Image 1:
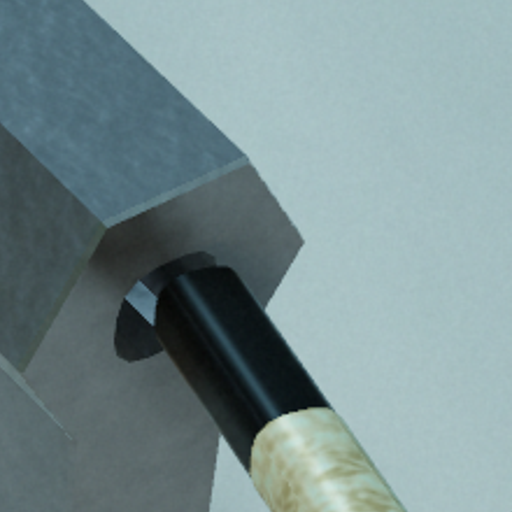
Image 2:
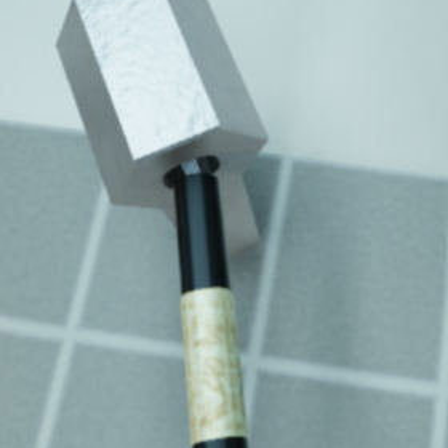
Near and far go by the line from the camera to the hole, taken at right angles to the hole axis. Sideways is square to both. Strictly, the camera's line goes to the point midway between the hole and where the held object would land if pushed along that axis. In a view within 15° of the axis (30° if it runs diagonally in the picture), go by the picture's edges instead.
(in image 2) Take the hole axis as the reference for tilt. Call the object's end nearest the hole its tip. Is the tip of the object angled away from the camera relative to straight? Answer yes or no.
yes
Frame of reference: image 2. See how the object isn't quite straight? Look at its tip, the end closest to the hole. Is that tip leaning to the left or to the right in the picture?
Right
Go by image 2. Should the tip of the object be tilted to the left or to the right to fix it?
The tip should be tilted to the left.
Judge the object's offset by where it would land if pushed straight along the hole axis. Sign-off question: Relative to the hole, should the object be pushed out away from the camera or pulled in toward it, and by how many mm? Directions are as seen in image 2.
Out away from the camera, 2.8 mm
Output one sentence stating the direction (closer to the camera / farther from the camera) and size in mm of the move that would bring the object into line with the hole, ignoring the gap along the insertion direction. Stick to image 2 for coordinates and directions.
Move it 2.8 mm farther from the camera.
